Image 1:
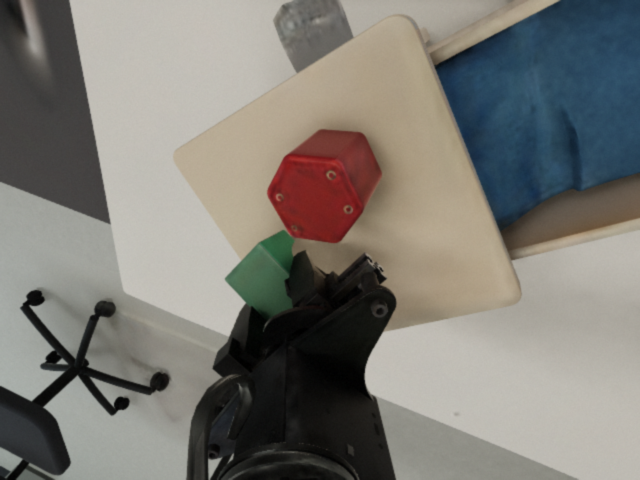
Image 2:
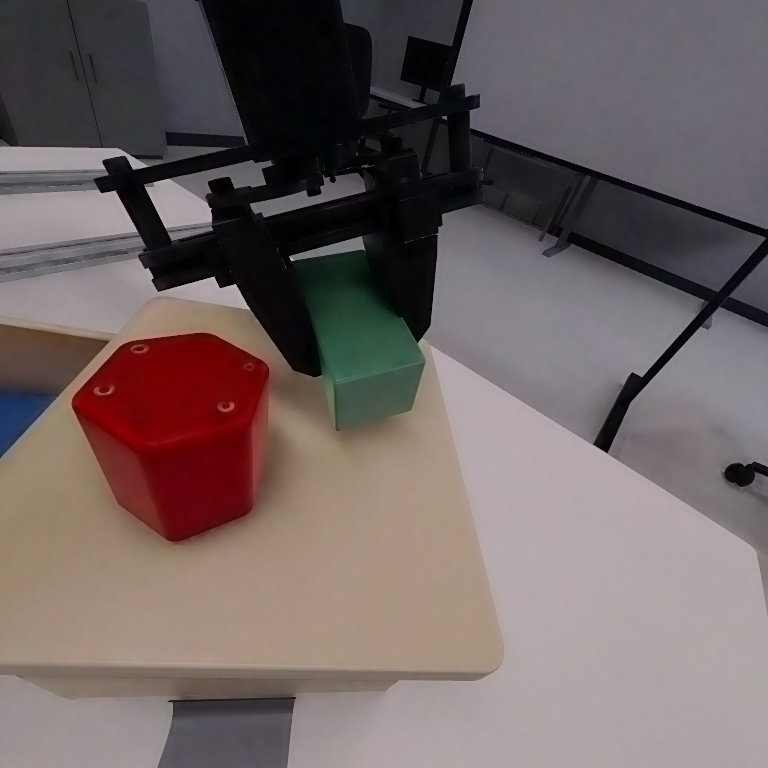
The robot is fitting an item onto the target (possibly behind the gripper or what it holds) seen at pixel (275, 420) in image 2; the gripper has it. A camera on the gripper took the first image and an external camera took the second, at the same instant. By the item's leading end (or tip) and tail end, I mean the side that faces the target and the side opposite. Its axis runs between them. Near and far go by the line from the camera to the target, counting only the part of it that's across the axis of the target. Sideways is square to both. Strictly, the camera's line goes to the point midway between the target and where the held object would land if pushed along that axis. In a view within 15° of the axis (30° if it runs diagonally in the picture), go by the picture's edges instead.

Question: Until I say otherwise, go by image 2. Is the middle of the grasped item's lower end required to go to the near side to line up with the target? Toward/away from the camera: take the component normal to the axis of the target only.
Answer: Yes
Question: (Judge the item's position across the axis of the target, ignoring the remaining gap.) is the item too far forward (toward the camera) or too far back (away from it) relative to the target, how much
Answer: too far back, 18.4 mm
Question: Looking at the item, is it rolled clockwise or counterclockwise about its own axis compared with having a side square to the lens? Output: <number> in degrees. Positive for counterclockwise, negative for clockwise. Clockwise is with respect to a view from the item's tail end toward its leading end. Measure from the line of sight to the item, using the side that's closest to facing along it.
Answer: +17
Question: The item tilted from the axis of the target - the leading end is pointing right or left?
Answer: Right
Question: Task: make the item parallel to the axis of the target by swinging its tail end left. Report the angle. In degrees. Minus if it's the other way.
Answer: -9
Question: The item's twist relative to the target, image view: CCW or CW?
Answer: CCW
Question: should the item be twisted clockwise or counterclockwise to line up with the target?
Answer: clockwise
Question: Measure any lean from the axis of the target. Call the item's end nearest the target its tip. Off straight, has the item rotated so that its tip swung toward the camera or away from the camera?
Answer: Away from the camera
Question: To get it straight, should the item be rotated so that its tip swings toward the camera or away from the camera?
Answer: Toward the camera
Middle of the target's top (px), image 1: x=336, y=225
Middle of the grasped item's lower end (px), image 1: x=304, y=284
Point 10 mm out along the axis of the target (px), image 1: x=331, y=234
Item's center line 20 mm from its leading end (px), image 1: x=291, y=298
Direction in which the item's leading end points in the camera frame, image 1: [0.29, -0.24, 0.93]
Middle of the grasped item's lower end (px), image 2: x=350, y=361
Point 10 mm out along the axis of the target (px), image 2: x=276, y=402
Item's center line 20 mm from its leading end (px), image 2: x=349, y=325
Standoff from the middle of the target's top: 19.4 mm
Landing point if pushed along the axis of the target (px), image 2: x=343, y=395
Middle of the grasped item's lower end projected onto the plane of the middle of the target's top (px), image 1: x=315, y=265
